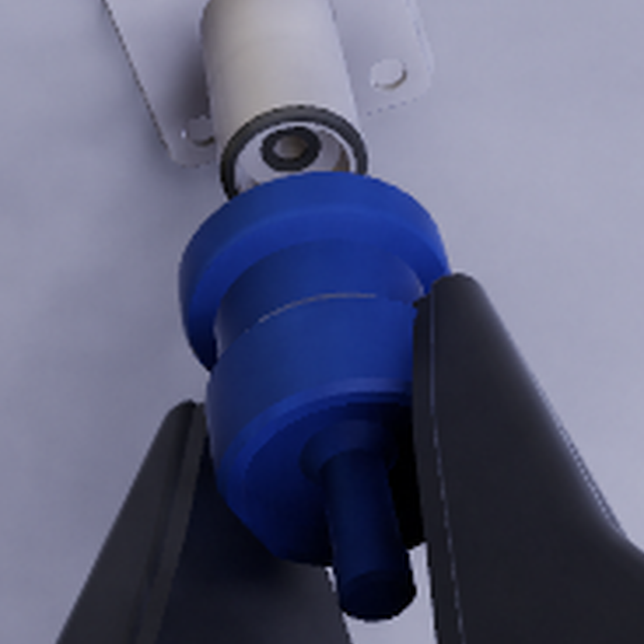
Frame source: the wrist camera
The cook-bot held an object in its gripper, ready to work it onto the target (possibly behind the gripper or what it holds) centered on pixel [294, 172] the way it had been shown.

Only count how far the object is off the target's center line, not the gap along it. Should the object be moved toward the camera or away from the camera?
away from the camera

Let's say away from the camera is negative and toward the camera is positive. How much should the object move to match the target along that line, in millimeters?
-2 mm

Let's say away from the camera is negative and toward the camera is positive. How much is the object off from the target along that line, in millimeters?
+2 mm

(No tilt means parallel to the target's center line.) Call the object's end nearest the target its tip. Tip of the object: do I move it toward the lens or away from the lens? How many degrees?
Away from the lens, 3.3°

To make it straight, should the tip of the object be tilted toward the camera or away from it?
The tip should be tilted 3.3° away from the camera.

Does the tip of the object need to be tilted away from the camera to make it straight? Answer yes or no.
yes
